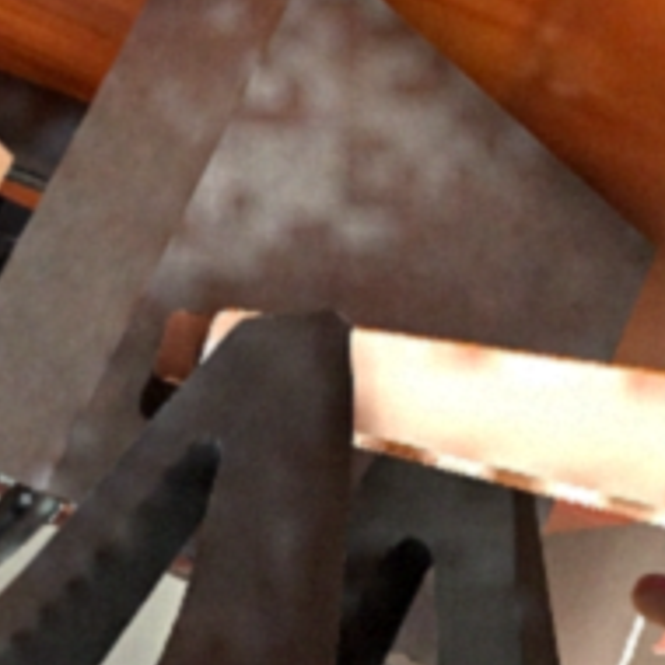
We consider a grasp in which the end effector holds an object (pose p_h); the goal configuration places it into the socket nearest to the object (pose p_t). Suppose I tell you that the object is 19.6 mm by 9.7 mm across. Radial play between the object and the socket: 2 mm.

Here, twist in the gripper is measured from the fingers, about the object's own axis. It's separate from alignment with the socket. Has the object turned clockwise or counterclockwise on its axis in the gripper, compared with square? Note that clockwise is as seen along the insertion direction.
Counterclockwise

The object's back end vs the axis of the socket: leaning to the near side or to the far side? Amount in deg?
Far side, 1°

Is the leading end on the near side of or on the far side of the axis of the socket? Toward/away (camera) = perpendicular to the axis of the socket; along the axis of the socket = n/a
Near side

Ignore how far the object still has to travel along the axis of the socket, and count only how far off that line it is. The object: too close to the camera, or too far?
Too close

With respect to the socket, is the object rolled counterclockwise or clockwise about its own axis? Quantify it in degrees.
Counterclockwise, 10°

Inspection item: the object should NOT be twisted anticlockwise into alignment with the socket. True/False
True

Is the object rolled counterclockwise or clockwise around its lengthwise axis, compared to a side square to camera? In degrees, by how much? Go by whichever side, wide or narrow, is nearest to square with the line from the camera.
Clockwise, 6°
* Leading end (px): (223, 363)
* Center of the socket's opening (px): (236, 401)
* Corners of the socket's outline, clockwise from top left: (185, 303), (329, 391), (283, 491), (132, 412)
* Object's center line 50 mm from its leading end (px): (551, 431)
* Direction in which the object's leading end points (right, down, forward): [-0.63, -0.09, 0.77]
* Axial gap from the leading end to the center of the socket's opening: 4 mm
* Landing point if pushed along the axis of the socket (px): (205, 359)
